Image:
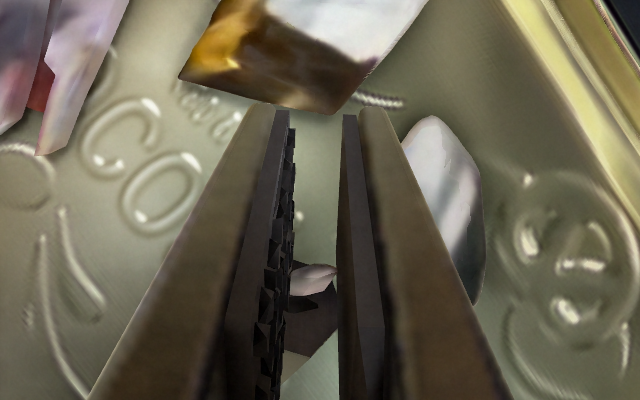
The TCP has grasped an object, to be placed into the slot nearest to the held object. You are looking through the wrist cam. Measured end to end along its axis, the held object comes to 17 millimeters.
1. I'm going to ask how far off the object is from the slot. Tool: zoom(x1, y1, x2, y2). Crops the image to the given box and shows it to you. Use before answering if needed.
zoom(230, 230, 360, 360)
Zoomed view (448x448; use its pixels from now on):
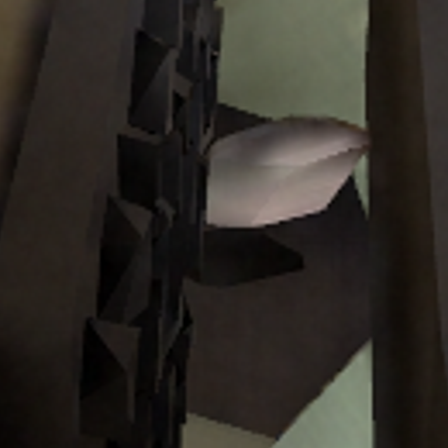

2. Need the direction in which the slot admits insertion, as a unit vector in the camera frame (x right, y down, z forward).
[-0.26, 0.46, 0.85]

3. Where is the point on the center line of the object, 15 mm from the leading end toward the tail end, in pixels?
(294, 143)

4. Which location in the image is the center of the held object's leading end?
(249, 210)

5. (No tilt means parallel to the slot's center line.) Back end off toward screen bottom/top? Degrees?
Toward screen bottom, 8.2°

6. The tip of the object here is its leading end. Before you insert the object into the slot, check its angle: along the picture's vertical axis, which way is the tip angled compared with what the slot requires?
Up

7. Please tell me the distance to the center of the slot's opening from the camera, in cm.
10.0 cm

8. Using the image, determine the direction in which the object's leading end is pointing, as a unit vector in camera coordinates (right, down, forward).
[-0.16, 0.34, 0.93]

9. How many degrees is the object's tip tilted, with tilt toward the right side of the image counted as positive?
5.9°

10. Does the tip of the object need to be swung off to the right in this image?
No.

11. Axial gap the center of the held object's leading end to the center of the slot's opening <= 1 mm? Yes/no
yes

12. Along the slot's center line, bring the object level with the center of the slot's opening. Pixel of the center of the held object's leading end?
(246, 214)

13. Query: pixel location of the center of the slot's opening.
(223, 257)

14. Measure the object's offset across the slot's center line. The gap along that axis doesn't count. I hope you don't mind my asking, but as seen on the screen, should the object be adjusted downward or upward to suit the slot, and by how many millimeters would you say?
Downward, 2 mm

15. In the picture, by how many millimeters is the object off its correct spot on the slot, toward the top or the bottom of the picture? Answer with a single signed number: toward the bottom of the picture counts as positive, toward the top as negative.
-2 mm
